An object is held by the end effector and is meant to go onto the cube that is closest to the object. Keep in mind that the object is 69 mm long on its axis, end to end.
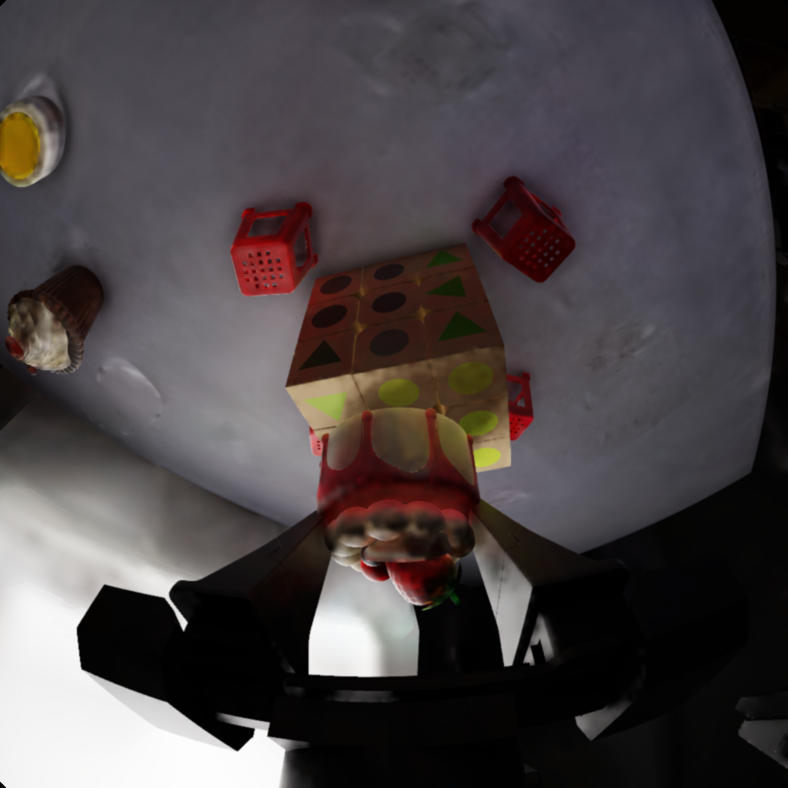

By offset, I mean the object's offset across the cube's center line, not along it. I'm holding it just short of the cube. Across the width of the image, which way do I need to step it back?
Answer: To the right.

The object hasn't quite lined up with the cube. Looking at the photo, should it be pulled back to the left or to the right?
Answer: It should be pulled back to the right.
